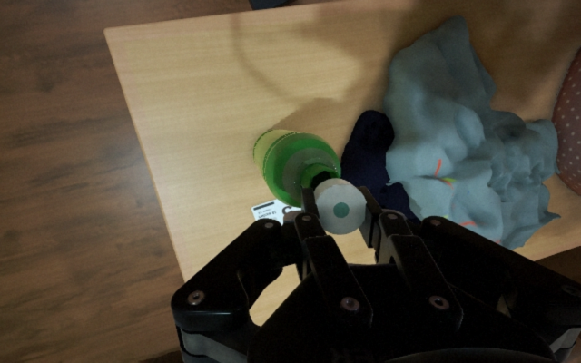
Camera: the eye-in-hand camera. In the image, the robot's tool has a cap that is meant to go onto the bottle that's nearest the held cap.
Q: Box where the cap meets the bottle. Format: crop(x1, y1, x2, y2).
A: crop(270, 140, 370, 240)
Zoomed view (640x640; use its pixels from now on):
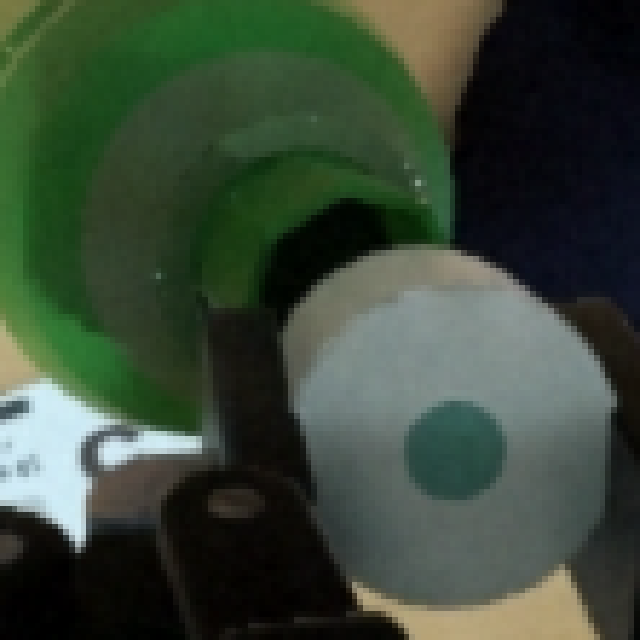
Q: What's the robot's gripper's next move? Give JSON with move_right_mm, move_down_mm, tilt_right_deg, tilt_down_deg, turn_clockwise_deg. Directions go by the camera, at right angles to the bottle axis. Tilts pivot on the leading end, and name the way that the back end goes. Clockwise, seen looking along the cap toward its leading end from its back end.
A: {"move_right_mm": -3.8, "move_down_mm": -8.1, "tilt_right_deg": 11, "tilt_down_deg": 2, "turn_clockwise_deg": 0}
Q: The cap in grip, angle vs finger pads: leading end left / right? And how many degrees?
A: 0°
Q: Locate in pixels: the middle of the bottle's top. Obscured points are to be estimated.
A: (354, 299)
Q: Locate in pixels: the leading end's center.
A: (412, 393)
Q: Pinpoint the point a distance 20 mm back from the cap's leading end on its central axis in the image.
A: (453, 449)
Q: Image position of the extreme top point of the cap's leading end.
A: (417, 244)
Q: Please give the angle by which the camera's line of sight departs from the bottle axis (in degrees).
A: 24°
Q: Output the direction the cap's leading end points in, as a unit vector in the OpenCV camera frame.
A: [-0.02, -0.18, 0.98]
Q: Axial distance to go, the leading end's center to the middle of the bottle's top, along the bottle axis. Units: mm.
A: 7.1 mm
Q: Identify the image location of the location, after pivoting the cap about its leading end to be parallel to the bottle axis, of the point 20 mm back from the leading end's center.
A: (495, 456)
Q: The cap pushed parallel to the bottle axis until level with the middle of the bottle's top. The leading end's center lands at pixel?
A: (387, 373)
